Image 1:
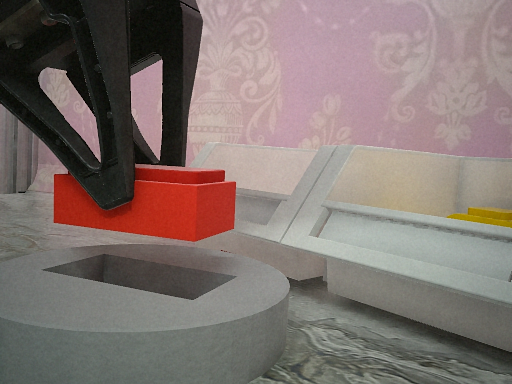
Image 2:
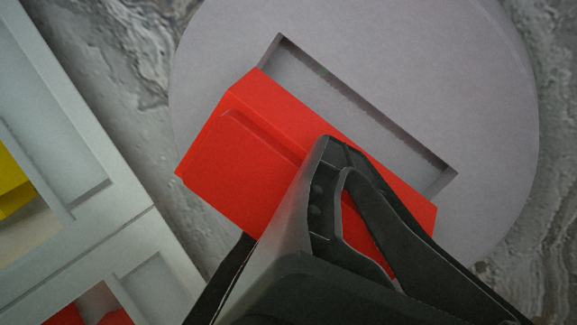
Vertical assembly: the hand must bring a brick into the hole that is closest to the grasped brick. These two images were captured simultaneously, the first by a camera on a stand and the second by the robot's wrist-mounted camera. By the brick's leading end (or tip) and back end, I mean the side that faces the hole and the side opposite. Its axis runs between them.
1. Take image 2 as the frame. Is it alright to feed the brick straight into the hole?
Yes. It's lined up and straight, so push it straight in.
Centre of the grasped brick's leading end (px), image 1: (145, 225)
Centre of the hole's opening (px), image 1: (141, 273)
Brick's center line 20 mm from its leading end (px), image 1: (146, 176)
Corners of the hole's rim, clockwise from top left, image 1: (40, 269), (104, 253), (238, 276), (192, 300)
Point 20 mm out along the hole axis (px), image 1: (143, 223)
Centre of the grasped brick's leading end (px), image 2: (315, 174)
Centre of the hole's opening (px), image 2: (335, 143)
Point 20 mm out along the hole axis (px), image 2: (316, 172)
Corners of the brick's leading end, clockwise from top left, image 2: (255, 65), (438, 207), (369, 272), (203, 144)
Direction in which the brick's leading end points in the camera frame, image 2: [0.31, -0.44, 0.84]
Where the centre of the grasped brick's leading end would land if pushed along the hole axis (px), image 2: (332, 147)
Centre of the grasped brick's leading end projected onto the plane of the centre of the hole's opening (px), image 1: (143, 272)
